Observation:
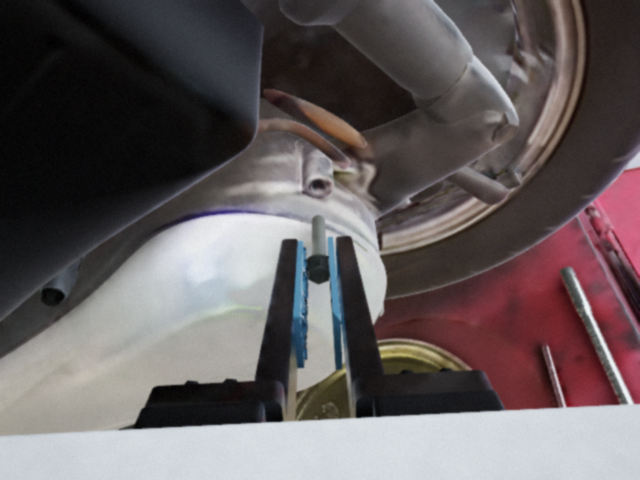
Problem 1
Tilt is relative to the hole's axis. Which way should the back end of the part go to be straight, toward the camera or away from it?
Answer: Away from the camera, by 14°.
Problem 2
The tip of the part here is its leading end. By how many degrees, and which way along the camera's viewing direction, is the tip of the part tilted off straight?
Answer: 14° away from the camera
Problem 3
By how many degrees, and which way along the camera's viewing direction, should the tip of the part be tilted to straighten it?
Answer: 14° toward the camera
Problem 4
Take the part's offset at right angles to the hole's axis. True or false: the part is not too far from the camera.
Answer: False
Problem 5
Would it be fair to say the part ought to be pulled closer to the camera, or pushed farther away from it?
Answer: pulled
